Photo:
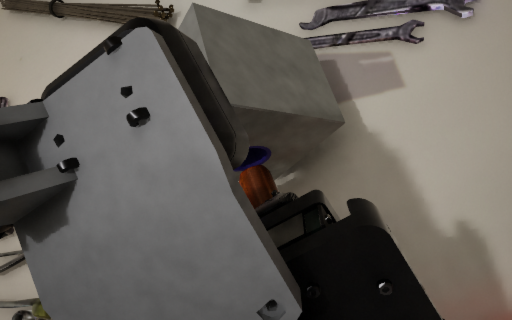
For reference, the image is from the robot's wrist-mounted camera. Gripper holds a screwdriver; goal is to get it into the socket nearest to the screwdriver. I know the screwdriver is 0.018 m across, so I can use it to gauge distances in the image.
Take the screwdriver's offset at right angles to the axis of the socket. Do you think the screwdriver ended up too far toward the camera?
No
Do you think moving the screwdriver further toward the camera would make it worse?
No
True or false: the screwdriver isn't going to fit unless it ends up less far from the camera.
True
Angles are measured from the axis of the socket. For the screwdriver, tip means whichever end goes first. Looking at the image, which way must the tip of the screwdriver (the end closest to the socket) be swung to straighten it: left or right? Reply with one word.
right
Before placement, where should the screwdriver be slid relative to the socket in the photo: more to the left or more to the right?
It should be slid more to the left.
